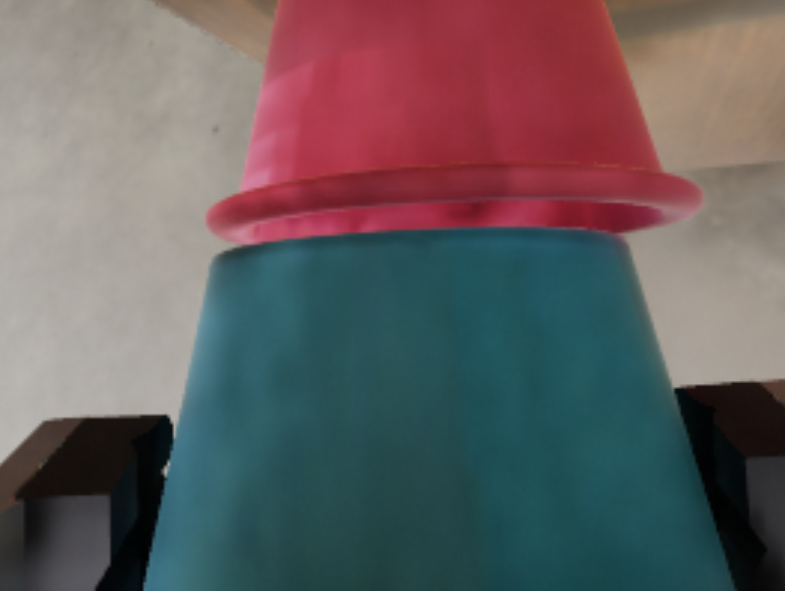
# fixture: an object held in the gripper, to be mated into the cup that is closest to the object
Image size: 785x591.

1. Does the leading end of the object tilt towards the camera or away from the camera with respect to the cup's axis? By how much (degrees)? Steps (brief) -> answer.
Leading end at [419, 248]
30 mm back along its center line: [431, 509]
If it were straight, that would be at [430, 510]
The difference has a component of 0.4 px away from the camera
At about 2.49 px/mm, that's 0.4 / 2.49 = 0.2 mm
Its back end leans asin(0.2 / 30) = 0° that way
So: 0°
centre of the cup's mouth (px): [450, 232]
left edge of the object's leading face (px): [221, 257]
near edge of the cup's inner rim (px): [455, 202]
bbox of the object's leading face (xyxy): [210, 224, 626, 262]
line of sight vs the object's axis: 86°
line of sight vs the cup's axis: 84°
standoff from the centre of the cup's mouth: 2.4 mm
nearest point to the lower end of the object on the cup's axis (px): [451, 249]
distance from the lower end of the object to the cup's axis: 6.4 mm
